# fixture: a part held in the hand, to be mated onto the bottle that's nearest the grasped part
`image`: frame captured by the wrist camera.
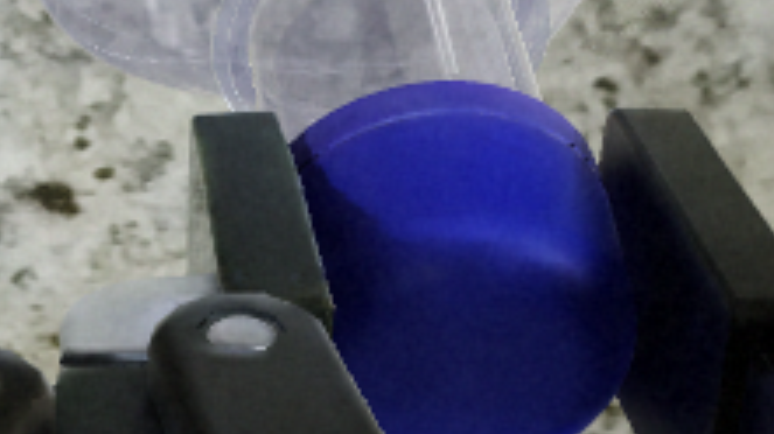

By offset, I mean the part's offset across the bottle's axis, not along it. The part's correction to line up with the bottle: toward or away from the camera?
Toward
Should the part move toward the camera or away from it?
toward
